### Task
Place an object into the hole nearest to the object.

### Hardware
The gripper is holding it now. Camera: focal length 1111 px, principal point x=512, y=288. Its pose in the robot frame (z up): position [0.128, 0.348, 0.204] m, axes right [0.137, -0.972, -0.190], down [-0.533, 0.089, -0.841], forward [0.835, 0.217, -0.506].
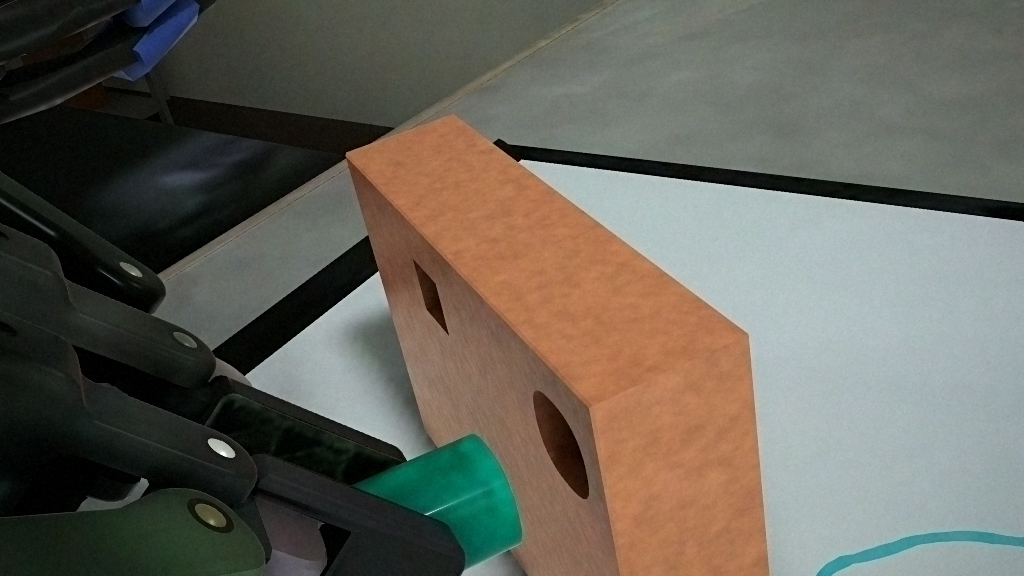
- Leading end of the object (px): x=497, y=487
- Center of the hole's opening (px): x=560, y=444
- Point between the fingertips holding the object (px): x=398, y=552
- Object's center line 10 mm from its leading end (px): x=441, y=512
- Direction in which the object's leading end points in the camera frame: [0.89, -0.35, 0.29]
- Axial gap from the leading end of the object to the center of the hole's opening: 14.4 mm
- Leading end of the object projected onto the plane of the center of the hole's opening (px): x=573, y=451
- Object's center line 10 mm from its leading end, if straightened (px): x=442, y=513
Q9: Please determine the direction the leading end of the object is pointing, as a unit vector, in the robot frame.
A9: [0.55, -0.83, -0.02]
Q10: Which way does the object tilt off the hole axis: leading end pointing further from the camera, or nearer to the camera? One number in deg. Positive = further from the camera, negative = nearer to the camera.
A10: 0.7
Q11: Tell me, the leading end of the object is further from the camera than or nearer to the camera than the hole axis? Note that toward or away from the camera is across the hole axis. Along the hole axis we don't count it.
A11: Nearer
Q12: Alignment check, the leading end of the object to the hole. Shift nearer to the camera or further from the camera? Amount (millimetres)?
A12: Further, 5.7 mm
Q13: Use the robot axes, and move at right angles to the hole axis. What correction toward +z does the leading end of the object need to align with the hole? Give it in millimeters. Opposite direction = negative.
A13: -2.2
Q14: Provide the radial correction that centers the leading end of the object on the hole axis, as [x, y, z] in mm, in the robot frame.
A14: [4.7, 3.1, -2.2]
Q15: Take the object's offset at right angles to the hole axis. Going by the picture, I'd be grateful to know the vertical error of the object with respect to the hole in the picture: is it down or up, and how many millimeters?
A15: Down, 2.0 mm
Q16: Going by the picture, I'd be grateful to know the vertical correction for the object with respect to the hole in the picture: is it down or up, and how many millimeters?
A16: Up, 2.0 mm
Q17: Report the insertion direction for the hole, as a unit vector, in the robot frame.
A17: [0.55, -0.83, 0.00]
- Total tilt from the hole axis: 1.2°
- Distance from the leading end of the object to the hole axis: 6.1 mm
